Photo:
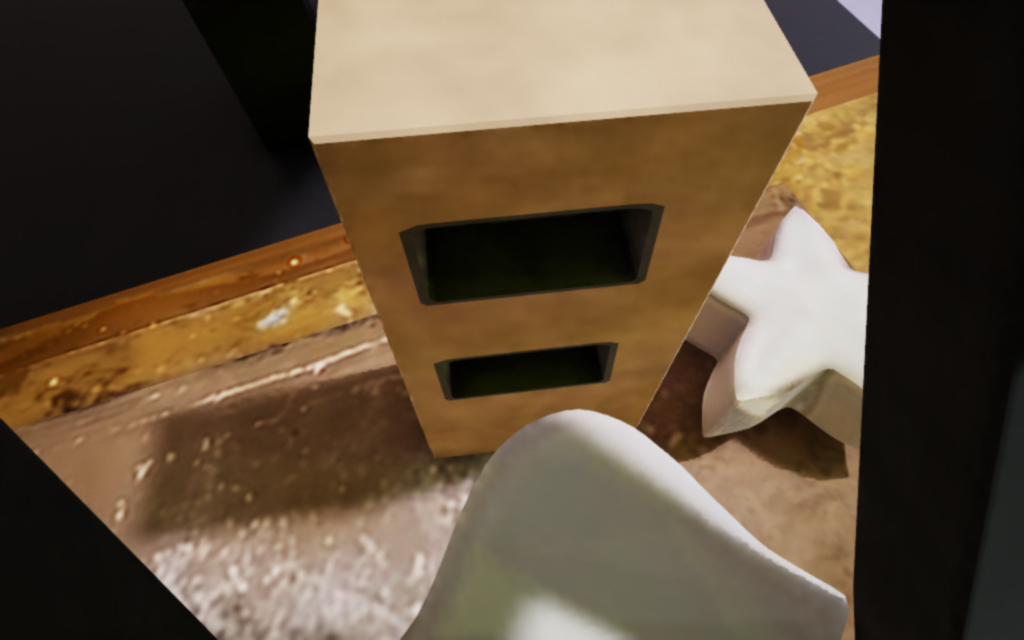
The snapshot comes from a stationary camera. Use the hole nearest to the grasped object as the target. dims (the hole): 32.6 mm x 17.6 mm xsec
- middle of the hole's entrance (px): (534, 258)
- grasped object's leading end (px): (566, 429)
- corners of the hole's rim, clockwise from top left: (410, 229), (660, 205), (635, 281), (427, 302)
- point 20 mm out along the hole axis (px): (557, 387)
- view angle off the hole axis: 54°
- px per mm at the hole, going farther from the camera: 4.1
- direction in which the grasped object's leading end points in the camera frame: [-0.11, -0.86, 0.50]
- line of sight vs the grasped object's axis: 71°
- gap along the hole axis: 2.61 cm
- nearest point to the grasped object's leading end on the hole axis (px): (565, 433)
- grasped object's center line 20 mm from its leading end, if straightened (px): (600, 619)
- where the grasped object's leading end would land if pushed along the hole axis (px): (534, 251)

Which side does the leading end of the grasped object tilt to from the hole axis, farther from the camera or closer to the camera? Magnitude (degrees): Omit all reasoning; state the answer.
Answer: 0°

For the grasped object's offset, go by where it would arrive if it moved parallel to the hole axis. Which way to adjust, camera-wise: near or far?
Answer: Far.

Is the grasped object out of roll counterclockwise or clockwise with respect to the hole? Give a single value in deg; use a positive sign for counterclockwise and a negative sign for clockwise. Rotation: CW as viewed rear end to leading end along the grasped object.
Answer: 0
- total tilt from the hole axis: 1°
